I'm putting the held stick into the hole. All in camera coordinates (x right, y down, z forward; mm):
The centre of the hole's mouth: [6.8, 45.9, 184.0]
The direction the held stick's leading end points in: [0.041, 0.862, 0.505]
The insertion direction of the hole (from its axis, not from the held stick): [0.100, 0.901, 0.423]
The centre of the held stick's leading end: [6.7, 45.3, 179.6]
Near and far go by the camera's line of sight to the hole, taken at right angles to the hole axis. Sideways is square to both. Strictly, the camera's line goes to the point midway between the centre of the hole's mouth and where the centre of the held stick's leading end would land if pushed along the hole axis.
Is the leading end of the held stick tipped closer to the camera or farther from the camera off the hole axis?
farther
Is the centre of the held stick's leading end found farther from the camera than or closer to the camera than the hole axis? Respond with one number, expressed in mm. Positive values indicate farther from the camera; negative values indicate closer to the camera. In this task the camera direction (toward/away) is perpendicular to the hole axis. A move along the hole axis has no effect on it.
-3.7
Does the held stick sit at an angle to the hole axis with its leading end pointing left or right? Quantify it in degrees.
3° left
